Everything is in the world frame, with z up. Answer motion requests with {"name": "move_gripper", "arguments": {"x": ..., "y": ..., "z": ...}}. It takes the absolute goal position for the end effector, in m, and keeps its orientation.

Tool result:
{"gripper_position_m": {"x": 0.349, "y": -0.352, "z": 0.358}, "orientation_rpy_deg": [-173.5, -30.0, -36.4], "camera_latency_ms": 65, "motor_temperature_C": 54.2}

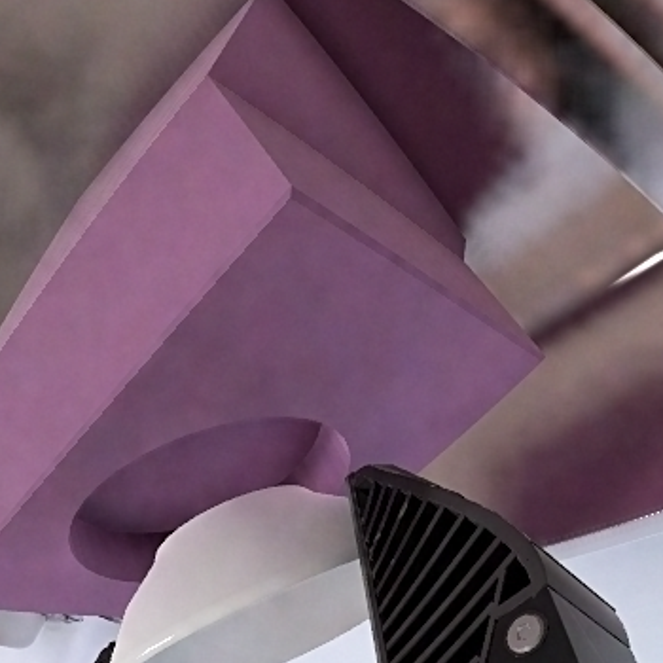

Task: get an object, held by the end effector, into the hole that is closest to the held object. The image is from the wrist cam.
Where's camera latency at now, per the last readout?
65 ms

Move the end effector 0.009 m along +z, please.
{"name": "move_gripper", "arguments": {"x": 0.349, "y": -0.352, "z": 0.367}}
